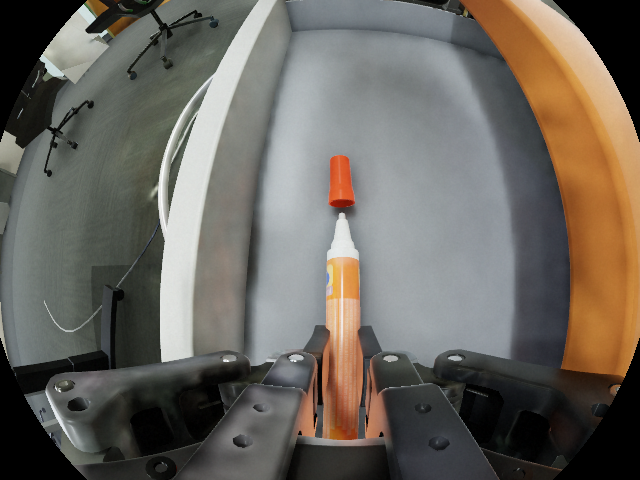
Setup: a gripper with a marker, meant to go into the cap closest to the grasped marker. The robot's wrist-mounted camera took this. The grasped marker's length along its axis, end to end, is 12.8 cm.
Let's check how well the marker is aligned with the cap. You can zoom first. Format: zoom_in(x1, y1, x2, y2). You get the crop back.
zoom_in(290, 160, 390, 260)
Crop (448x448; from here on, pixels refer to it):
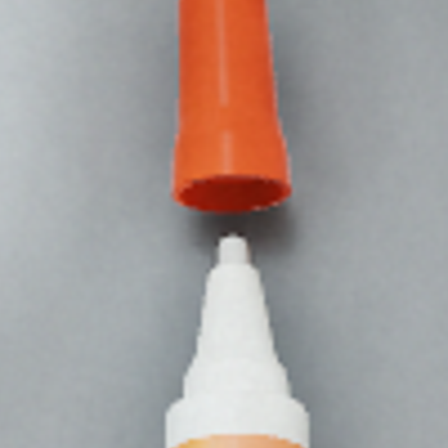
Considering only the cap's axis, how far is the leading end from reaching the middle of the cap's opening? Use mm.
4.4 mm
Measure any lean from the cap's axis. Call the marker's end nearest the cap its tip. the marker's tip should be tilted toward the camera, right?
yes
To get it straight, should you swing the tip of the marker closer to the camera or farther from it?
closer
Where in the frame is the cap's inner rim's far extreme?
[232, 211]
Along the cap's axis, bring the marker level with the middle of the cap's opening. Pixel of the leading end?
[231, 206]
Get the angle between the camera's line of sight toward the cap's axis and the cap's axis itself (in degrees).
71°
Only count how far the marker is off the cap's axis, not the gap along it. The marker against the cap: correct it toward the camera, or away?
toward the camera
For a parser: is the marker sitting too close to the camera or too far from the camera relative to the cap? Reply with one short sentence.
It is too far from the camera.
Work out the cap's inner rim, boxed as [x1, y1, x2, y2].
[179, 176, 285, 211]
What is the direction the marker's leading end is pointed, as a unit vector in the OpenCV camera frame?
[0.03, -0.90, 0.44]
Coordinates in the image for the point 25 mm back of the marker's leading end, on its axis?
[236, 429]
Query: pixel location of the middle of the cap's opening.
[232, 194]
